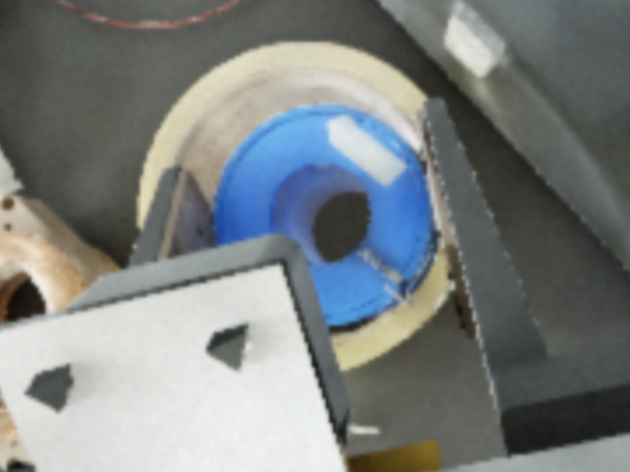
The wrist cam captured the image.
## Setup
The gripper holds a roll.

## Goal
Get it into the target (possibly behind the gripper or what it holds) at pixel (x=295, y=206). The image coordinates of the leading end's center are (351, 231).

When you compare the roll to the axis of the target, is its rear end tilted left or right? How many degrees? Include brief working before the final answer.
Leading end at (351, 231)
30 mm back along its center line: (331, 220)
If it were straight, that would be at (330, 222)
The difference has a component of 1.8 px right
At about 4.06 px/mm, that's 1.8 / 4.06 = 0.4 mm
Its rear end leans asin(0.4 / 30) = 1° that way, so its leading end points left
Answer: 1° right
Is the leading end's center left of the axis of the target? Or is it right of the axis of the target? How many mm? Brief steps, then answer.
Leading end at (351, 231), target at (295, 206)
Gap along the axis ≈ 0.9 mm
Pushed straight in, it lands at (352, 231)
Its miss has a component of 56.8 px right
Scale that way ≈ 3.42 px/mm
Offset = 56.8 / 3.42 = 16.6 mm
Answer: 16.6 mm right
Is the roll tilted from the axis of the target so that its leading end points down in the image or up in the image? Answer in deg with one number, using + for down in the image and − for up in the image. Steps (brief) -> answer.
Leading end at (351, 231)
30 mm back along its center line: (331, 220)
If it were straight, that would be at (330, 222)
The difference has a component of 2.0 px up in the image
At about 4.13 px/mm, that's 2.0 / 4.13 = 0.5 mm
Its rear end leans asin(0.5 / 30) = 1° that way, so its leading end points down in the image
Answer: +1
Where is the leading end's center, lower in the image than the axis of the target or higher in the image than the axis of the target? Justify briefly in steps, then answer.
Leading end at (351, 231), target at (295, 206)
Gap along the axis ≈ 0.9 mm
Pushed straight in, it lands at (352, 231)
Its miss has a component of 25.6 px down in the image
Scale that way ≈ 3.48 px/mm
Offset = 25.6 / 3.48 = 7.4 mm
Answer: lower
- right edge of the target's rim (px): (434, 204)
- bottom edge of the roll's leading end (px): (351, 319)
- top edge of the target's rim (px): (296, 70)
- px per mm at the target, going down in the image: 3.4
